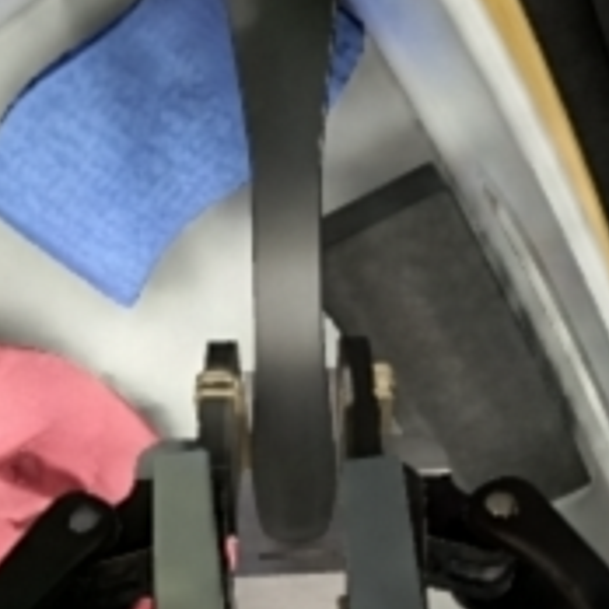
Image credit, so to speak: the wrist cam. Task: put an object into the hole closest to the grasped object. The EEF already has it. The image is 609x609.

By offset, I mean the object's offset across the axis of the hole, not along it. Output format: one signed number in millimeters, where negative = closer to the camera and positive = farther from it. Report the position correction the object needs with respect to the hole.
-3.3
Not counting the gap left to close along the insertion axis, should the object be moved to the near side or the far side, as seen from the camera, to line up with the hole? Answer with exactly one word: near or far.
near
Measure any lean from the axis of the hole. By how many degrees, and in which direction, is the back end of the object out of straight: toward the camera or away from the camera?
6°, toward the camera
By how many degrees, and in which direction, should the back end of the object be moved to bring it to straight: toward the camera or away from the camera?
6°, away from the camera
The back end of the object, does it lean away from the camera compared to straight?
No
